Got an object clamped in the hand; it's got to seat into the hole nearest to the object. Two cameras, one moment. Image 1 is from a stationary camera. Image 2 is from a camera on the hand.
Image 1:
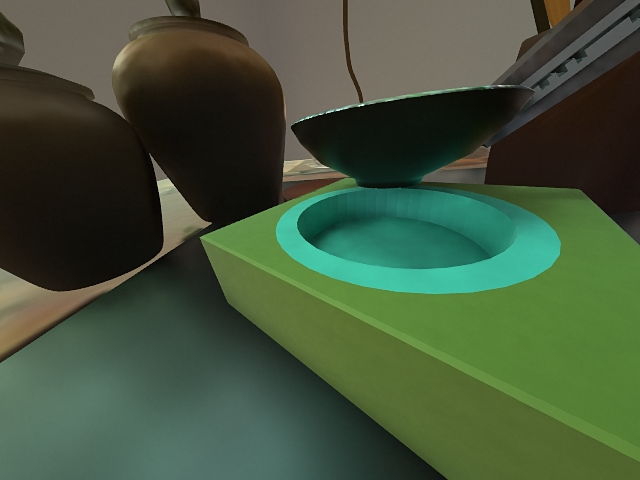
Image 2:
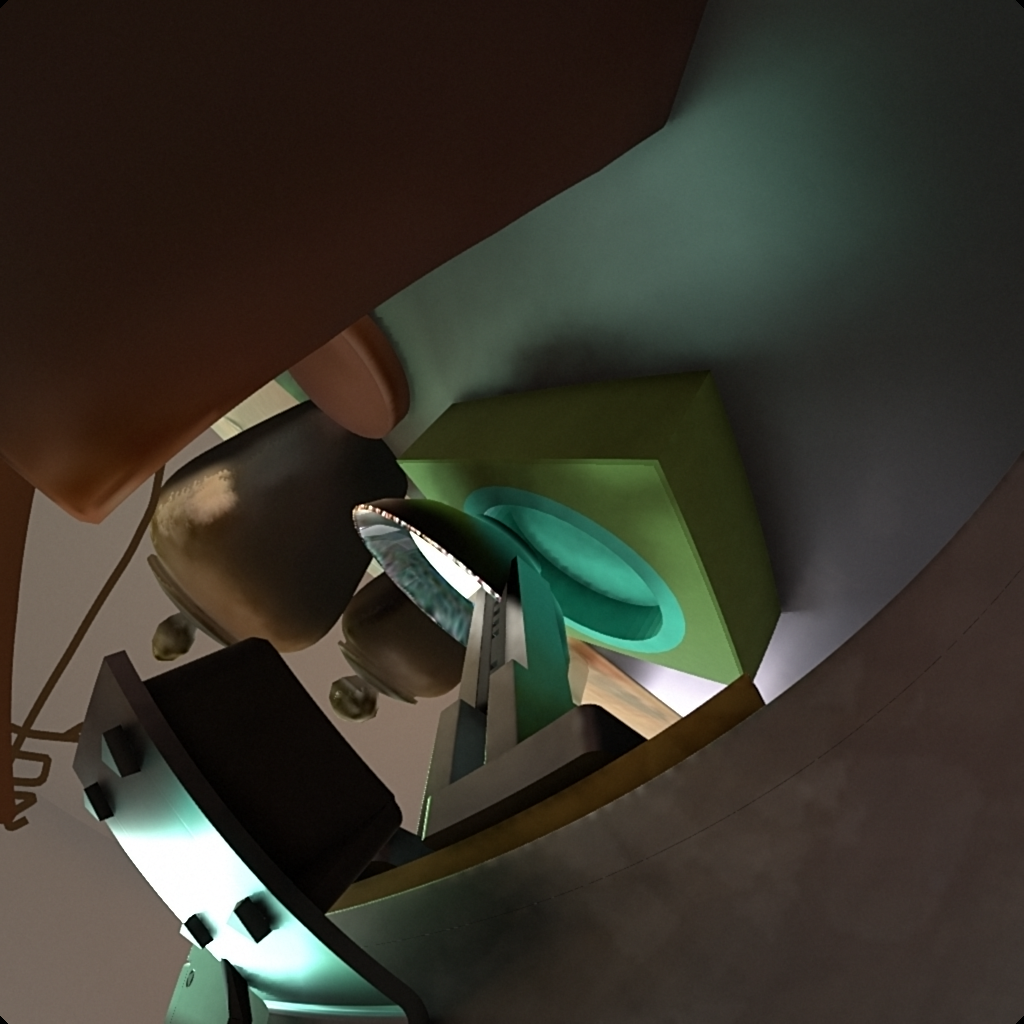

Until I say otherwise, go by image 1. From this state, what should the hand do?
Tilt the object's rear end 3° nearer to the camera, pivoting on its leading end. Shift the object 1.8 mm to the right and 24.4 mm nearer to the camera. Then guide it straight in.
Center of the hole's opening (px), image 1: x=389, y=212
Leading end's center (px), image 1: x=387, y=182
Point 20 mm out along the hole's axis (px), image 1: x=393, y=157
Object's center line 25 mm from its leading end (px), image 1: x=390, y=122
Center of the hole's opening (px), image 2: x=567, y=579
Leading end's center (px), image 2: x=505, y=546
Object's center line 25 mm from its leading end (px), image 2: x=456, y=602
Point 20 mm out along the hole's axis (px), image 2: x=535, y=626
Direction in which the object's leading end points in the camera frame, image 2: [0.60, -0.68, 0.41]
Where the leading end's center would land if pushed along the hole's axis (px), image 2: x=515, y=532
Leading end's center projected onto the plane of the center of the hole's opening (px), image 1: x=386, y=194
